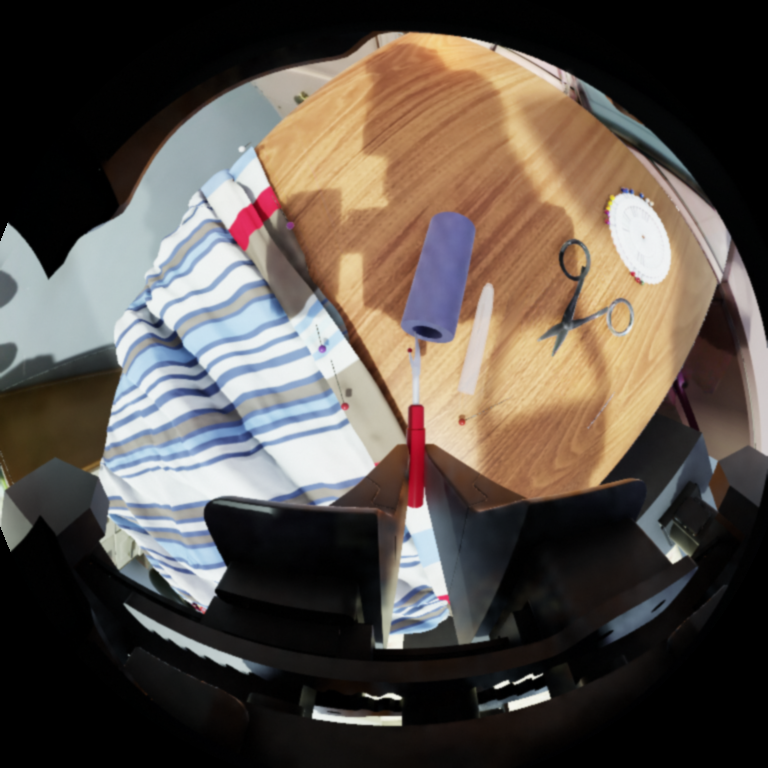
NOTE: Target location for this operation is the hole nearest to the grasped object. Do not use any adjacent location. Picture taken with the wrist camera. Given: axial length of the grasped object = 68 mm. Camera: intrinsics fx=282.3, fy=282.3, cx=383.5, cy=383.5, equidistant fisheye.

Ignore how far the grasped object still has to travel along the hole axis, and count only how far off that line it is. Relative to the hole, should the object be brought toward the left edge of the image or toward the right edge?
It should be brought toward the right edge.
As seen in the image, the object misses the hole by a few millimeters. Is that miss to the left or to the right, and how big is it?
To the left, 4.4 mm
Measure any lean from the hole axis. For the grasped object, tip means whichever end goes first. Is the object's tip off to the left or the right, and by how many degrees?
The left, 16°
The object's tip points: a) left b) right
a
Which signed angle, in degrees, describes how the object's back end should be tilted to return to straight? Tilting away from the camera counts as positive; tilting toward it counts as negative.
-9°
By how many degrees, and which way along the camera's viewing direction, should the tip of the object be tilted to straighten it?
9° away from the camera
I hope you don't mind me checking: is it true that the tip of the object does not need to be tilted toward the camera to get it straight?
Yes
